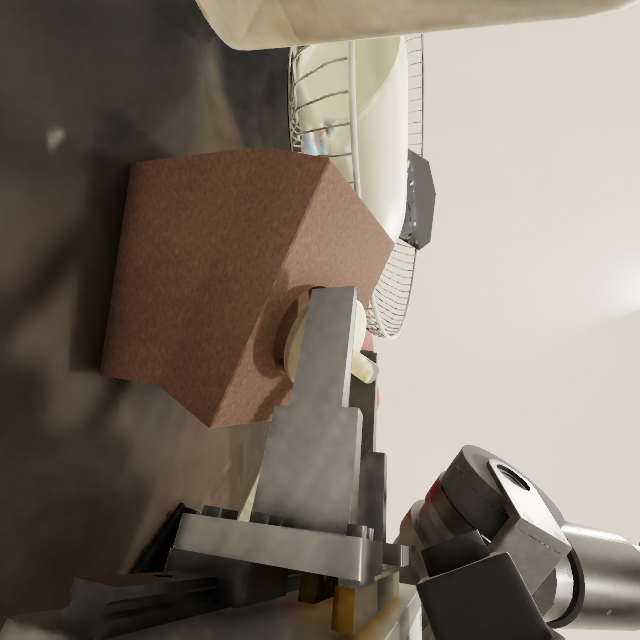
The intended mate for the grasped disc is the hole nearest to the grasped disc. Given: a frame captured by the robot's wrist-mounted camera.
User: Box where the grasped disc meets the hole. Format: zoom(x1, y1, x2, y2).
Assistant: zoom(210, 200, 400, 390)
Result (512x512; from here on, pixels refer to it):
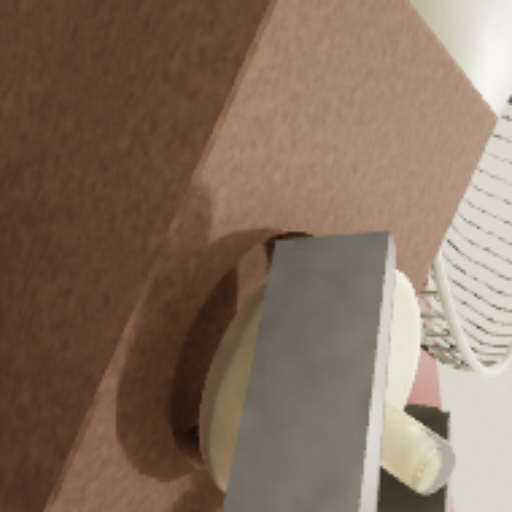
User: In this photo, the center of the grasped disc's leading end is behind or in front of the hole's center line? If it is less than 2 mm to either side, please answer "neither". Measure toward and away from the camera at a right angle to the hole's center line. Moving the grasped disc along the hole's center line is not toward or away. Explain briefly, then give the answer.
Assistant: Leading end at [286, 370], hole at [261, 353]
Gap along the axis ≈ 8.9 mm
Pushed straight in, it lands at [243, 348]
Its miss has a component of 18.8 px toward the viewer
Scale that way ≈ 3.27 px/mm
Offset = 18.8 / 3.27 = 5.7 mm
So: In front
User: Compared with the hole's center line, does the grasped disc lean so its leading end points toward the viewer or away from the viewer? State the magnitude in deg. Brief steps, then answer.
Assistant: If it were straight, the grasped disc would be seen about 61° from end-on
It's seen about 60° from end-on
Its rear end leans 61 - 60 = 1° toward the viewer, so its leading end points away from the viewer
So: Away, 1°
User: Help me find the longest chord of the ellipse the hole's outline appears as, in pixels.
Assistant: 260 px
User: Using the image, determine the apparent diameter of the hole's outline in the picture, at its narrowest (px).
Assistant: 134 px
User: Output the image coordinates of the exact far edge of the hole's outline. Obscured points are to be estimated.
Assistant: [314, 381]
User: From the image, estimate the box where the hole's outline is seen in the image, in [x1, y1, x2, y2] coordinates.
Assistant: [170, 231, 338, 470]
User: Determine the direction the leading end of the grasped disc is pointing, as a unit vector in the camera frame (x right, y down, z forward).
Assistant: [-0.78, -0.35, 0.51]
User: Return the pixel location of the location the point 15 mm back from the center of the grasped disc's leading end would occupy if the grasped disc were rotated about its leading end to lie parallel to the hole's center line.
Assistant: [366, 411]
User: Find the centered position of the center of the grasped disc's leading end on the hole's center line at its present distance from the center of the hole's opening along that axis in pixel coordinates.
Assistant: [304, 375]
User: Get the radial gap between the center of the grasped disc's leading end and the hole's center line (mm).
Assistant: 5.8 mm
